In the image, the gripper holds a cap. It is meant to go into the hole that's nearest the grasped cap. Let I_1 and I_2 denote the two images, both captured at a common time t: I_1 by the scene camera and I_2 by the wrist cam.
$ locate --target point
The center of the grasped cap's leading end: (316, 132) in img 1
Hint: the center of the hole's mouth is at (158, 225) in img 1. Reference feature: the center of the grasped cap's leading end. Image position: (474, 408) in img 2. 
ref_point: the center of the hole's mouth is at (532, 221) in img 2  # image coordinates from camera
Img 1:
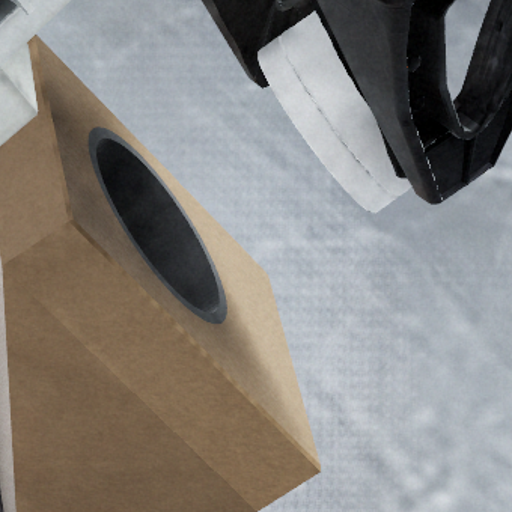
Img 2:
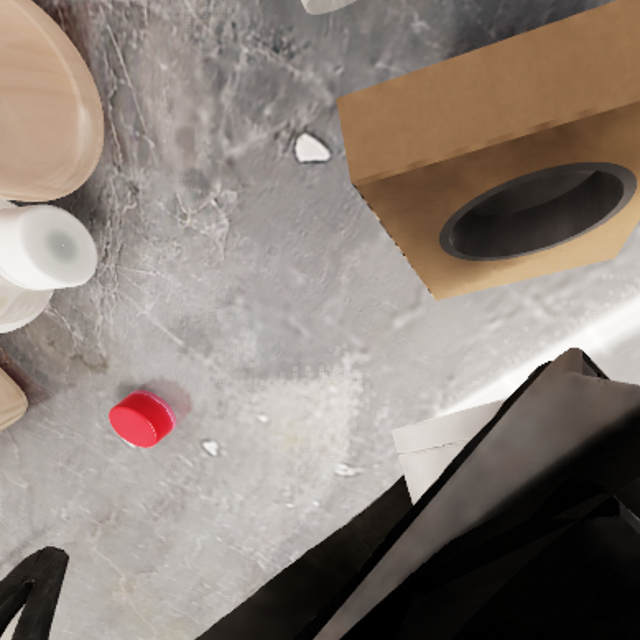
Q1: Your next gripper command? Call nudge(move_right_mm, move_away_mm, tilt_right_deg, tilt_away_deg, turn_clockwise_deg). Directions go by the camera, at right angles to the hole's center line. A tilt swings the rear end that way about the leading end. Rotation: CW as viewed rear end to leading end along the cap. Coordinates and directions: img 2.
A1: nudge(17.1, 10.8, -5, -1, 0)
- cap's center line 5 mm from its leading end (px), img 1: (342, 113)
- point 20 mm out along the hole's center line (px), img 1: (257, 158)
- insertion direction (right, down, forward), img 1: [-0.80, 0.53, 0.28]
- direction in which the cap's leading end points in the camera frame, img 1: [-0.79, 0.57, 0.20]
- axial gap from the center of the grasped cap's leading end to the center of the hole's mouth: 34.9 mm
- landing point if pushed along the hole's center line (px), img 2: (440, 222)
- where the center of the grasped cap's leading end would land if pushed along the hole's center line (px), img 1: (136, 252)
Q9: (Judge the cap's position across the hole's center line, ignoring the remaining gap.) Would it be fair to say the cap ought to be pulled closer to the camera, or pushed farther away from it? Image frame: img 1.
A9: pushed
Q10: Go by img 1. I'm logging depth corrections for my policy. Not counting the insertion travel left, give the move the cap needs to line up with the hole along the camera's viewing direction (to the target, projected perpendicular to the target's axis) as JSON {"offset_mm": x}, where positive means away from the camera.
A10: {"offset_mm": 20.2}
